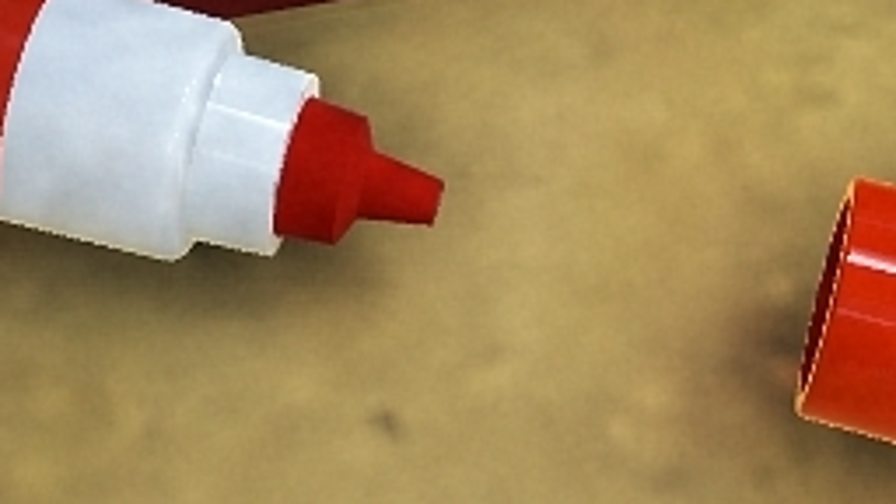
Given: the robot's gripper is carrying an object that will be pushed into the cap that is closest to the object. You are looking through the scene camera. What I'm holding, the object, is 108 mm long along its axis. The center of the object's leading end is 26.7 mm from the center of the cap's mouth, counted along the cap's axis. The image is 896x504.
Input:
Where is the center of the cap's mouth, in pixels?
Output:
(824, 295)
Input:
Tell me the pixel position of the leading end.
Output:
(438, 203)
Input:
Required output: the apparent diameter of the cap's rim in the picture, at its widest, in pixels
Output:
202
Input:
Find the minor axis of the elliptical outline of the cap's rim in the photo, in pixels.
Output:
14
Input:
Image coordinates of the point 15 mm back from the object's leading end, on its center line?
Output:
(220, 147)
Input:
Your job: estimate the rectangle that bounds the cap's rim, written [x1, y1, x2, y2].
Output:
[799, 197, 849, 393]
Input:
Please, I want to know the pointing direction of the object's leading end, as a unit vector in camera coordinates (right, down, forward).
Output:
[0.97, 0.25, 0.04]
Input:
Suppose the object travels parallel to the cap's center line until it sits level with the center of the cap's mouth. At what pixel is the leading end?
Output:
(822, 295)
